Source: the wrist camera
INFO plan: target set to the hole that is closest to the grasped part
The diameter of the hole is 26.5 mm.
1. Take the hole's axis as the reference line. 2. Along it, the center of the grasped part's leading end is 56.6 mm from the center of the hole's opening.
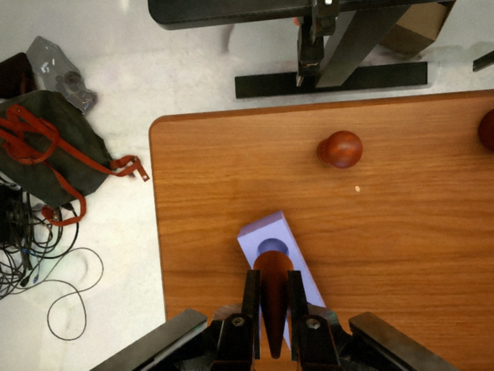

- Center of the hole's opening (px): (272, 254)
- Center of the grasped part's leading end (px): (273, 270)
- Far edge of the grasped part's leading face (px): (273, 289)
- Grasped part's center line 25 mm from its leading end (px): (273, 289)
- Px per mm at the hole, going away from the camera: 1.2
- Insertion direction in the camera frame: [0.09, -0.10, 0.99]
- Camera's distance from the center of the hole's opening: 24.2 cm
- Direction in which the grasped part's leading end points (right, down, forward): [0.08, -0.11, 0.99]
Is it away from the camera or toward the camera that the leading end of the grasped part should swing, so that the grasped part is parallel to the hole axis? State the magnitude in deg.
Away, 1°
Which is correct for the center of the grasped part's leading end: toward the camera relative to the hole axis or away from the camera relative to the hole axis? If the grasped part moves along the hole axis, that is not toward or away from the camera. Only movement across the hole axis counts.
Toward
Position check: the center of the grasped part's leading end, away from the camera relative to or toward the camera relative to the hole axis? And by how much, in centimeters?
Toward, 0.91 cm
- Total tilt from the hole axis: 1°
